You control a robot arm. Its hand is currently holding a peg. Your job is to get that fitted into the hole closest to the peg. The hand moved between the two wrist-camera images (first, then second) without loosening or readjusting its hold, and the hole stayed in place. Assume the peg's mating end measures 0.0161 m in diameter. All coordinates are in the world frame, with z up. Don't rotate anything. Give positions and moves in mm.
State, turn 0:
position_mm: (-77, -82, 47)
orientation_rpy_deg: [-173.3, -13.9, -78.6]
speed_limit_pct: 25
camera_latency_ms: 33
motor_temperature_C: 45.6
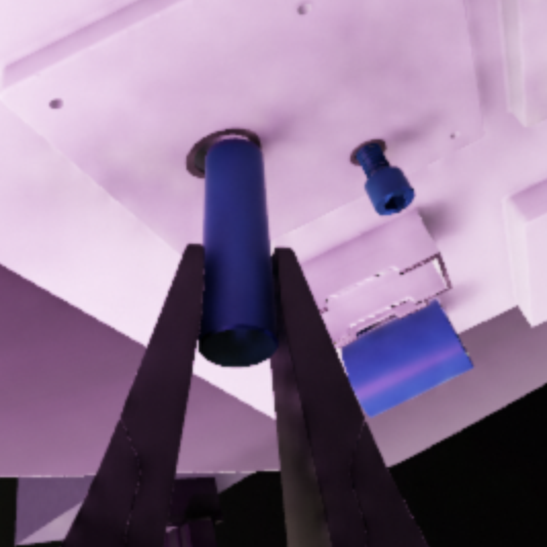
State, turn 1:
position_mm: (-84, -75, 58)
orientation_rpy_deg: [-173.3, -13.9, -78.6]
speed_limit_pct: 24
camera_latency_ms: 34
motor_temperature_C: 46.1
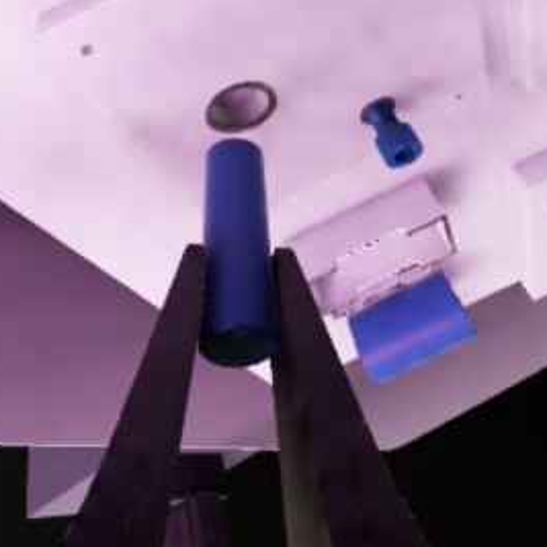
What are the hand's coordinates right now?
(-84, -75, 58)

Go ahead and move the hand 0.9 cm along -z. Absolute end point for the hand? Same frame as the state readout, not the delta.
(-84, -75, 49)

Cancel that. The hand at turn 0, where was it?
(-77, -82, 47)
